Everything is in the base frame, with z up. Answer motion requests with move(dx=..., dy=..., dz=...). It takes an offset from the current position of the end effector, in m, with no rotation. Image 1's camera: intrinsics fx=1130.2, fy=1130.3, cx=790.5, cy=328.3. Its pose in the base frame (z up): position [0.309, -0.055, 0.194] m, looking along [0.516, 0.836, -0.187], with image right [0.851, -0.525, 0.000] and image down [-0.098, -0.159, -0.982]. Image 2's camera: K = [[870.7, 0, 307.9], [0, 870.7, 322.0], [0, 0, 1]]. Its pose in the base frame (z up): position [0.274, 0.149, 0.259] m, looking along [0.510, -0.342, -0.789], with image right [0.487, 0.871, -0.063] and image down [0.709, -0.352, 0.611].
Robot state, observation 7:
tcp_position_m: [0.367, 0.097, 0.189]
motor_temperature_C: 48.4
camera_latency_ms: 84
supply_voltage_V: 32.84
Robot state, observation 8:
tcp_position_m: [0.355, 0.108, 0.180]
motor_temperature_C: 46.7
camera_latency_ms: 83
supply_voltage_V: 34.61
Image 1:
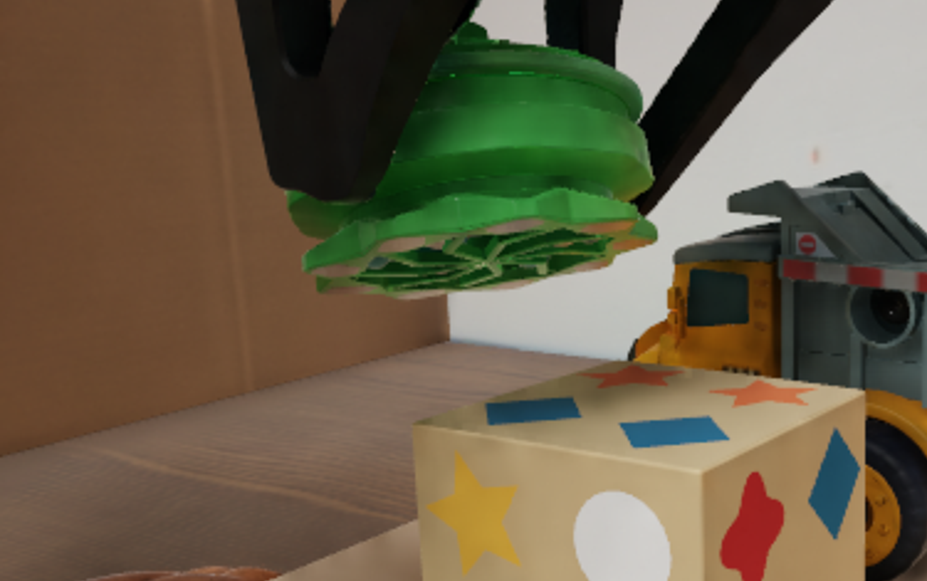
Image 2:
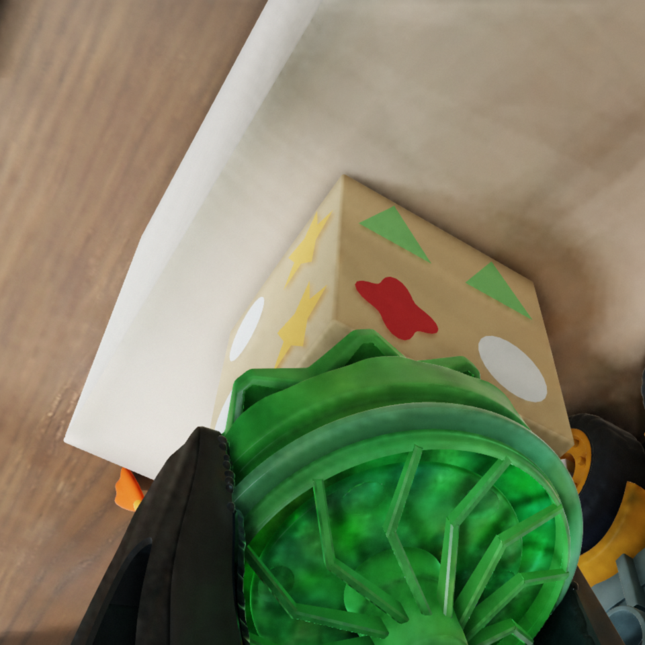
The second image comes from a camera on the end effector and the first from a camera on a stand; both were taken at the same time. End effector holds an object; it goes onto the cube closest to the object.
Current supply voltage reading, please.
34.61 V
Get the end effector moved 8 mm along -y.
move(dx=0.000, dy=-0.008, dz=0.000)
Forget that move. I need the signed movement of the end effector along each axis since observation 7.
[-0.012, 0.011, -0.009]
